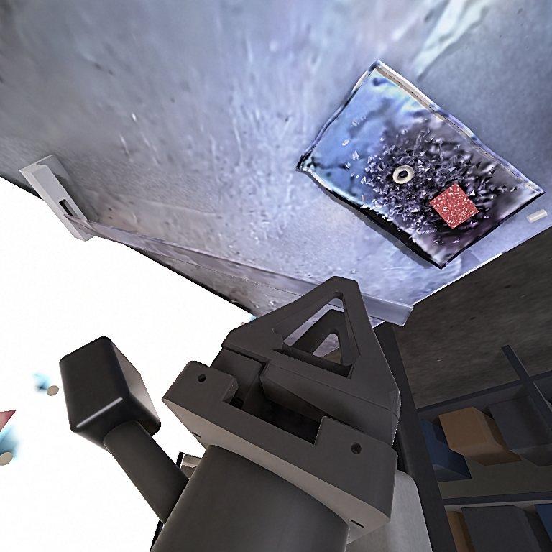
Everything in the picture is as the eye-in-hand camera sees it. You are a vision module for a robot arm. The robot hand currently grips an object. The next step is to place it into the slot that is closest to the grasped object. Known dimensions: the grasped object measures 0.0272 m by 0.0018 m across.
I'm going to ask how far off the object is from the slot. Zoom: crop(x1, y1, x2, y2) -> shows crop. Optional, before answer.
crop(10, 150, 140, 280)
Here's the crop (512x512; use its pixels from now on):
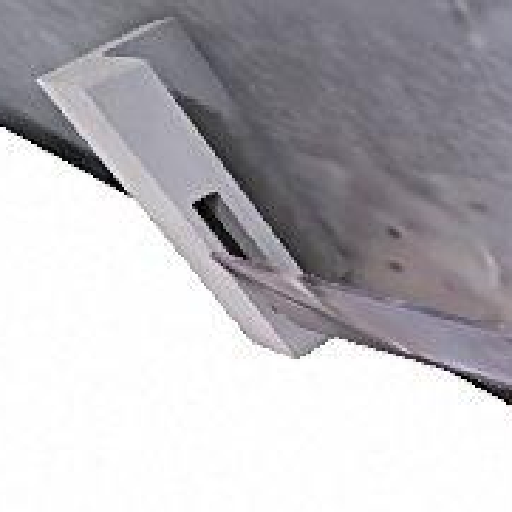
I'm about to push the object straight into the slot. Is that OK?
No. Tilt the object's back end 9° closer to the camera, pivoting on its leading end. Roll it 16° clockwise, as seen from its back end. Shift the object 7.8 mm up in the image. Then push it straight in.
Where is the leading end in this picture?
(257, 290)
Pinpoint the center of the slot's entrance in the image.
(247, 254)
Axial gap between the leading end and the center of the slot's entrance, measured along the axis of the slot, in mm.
10.2 mm
